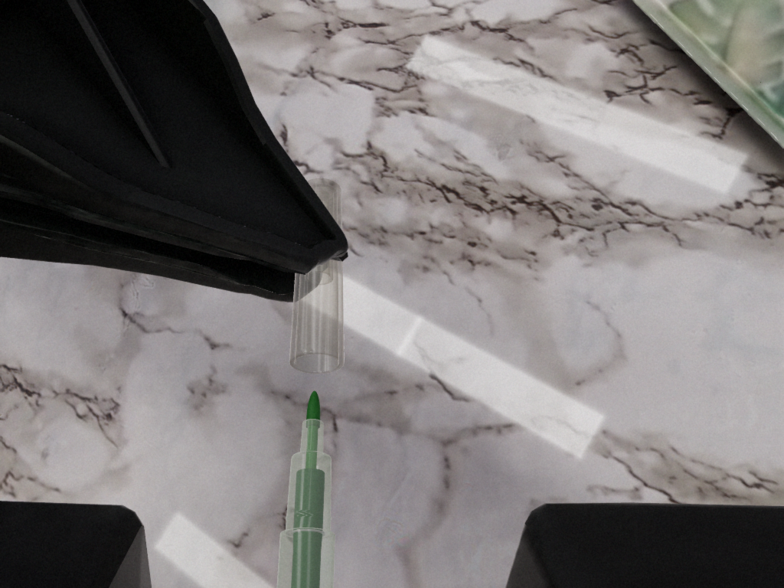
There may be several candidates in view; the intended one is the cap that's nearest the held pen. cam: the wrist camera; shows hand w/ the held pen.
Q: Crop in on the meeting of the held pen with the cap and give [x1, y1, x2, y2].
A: [190, 340, 400, 550]
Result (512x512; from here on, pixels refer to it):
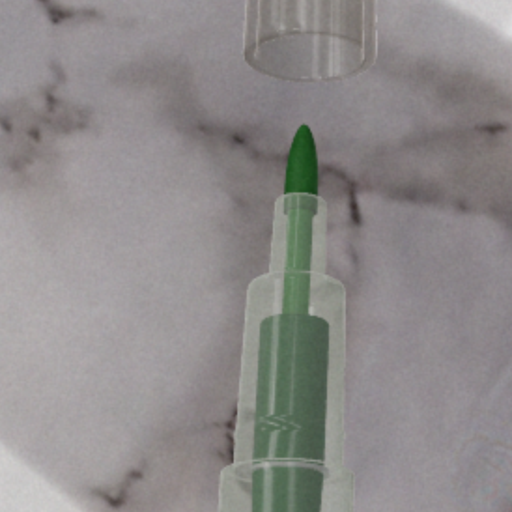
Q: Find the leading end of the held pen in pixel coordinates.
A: (304, 124)
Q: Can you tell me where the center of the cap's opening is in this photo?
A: (309, 57)
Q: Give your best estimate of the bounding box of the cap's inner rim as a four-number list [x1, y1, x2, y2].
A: [255, 35, 363, 78]
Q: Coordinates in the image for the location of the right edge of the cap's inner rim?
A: (364, 58)
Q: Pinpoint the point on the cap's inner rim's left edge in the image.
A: (255, 56)
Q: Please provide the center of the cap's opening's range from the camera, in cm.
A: 15.8 cm
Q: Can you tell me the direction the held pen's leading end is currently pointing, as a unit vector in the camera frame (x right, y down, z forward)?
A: [0.00, -0.88, 0.48]
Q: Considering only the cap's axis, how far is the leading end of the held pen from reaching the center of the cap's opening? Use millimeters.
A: 4 mm
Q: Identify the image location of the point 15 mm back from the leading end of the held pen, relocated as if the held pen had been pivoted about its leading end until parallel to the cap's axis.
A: (300, 310)
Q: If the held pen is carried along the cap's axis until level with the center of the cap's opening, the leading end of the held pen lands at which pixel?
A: (305, 73)
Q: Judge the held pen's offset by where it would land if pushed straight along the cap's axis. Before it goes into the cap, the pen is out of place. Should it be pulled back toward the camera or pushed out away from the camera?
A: Pulled back
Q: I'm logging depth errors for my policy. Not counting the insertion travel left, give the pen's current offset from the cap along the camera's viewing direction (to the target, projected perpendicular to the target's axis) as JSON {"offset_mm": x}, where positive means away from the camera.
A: {"offset_mm": 3}
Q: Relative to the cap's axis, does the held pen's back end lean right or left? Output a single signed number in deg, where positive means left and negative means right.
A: 1
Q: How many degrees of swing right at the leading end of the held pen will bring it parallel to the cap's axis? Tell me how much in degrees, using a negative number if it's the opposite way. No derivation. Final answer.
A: -1
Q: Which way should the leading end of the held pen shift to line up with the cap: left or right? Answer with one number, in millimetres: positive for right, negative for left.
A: 0
